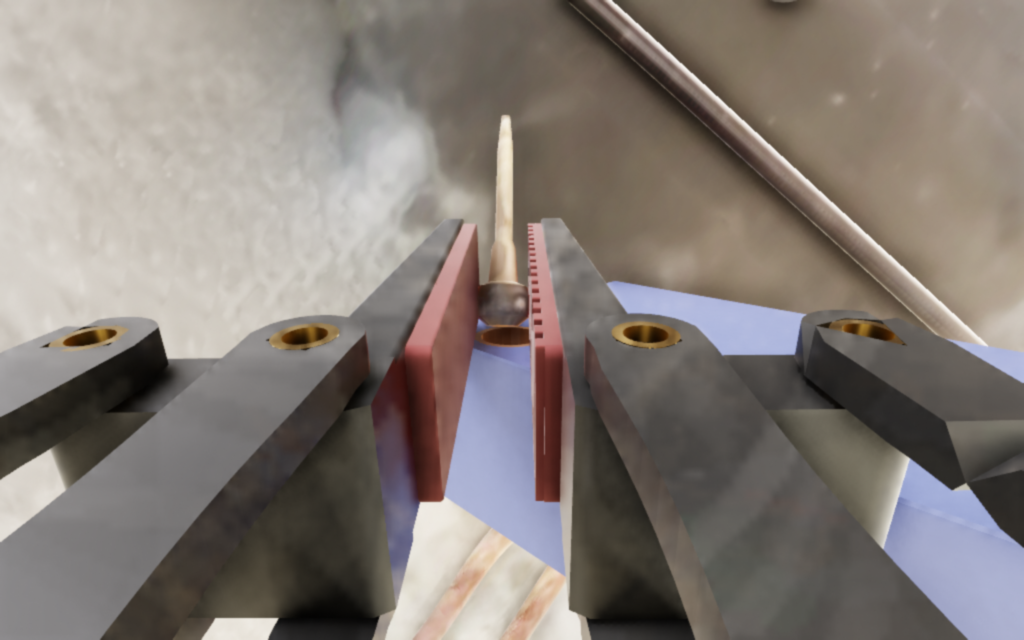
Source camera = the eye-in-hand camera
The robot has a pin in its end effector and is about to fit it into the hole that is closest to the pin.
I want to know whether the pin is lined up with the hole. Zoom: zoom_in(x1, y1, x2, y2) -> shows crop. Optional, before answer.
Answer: zoom_in(350, 140, 630, 420)
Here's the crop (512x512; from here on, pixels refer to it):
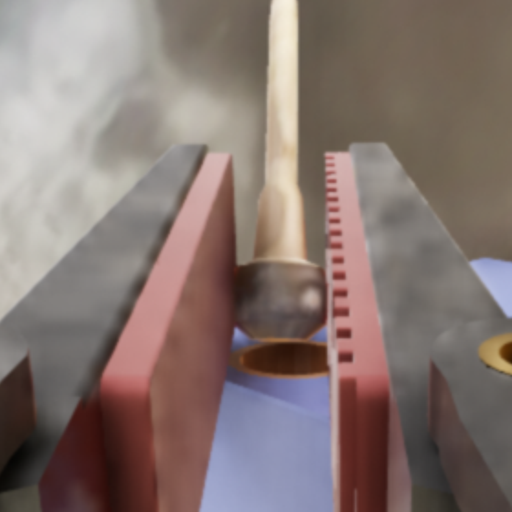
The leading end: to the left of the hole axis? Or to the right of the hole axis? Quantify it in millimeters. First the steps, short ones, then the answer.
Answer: Leading end at x=278, y=340, hole at x=294, y=358
Gap along the axis ≈ 2.3 mm
Pushed straight in, it lands at x=279, y=358
Its miss has a component of 15.5 px to the left
Scale that way ≈ 7.94 px/mm
Offset = 15.5 / 7.94 = 2.0 mm
Final answer: 2.0 mm left
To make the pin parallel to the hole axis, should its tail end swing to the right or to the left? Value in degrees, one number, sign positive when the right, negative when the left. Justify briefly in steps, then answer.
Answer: Leading end at x=278, y=340
30 mm back along its center line: x=282, y=105
If it were straight, that would be at x=276, y=95
The difference has a component of 5.3 px to the right
At about 8.18 px/mm, that's 5.3 / 8.18 = 0.6 mm
Its tail end leans asin(0.6 / 30) = 1° that way, so its leading end points to the left
Final answer: -1
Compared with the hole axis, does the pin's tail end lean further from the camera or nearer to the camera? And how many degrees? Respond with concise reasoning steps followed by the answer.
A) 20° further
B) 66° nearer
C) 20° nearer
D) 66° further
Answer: If it were straight, the pin would be seen about 73° from end-on
It's seen about 93° from end-on
Its tail end leans 93 - 73 = 20° further from the camera, so its leading end points nearer to the camera
Final answer: A
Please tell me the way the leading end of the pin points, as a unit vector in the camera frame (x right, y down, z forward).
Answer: [-0.02, 1.00, -0.06]
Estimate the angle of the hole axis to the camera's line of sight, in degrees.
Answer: 72
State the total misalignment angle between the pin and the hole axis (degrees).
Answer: 20
